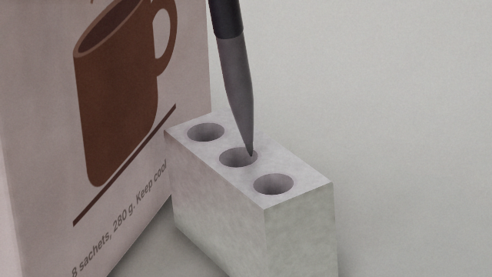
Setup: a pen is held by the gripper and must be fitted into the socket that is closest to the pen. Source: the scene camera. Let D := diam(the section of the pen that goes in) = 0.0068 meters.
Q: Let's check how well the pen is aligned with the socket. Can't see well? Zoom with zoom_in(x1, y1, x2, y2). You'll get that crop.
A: zoom_in(190, 50, 320, 180)
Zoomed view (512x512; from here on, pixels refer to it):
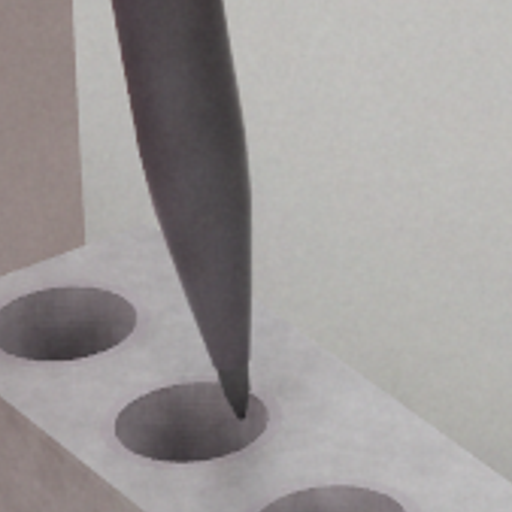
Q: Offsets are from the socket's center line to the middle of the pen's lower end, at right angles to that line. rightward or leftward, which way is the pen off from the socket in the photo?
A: rightward
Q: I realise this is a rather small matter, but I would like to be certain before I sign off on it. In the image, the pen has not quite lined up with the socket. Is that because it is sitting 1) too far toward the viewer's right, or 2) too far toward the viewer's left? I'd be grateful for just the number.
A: 1
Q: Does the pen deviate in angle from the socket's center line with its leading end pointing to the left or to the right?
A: Right
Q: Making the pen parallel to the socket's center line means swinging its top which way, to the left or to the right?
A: Right
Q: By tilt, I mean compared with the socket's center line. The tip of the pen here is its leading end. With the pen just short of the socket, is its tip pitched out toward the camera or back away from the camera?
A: Out toward the camera
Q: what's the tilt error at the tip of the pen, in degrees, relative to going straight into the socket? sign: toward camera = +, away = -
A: +2°
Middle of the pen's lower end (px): (241, 417)
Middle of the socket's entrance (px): (191, 422)
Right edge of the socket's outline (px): (268, 414)
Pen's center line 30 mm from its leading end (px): (181, 67)
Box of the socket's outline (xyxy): [114, 382, 268, 462]
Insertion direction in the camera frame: [0.08, 0.86, 0.50]
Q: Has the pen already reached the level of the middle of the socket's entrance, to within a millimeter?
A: Yes
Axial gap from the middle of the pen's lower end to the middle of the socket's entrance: 0.0 mm
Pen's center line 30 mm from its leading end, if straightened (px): (210, 70)
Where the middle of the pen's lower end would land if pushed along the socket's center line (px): (241, 418)
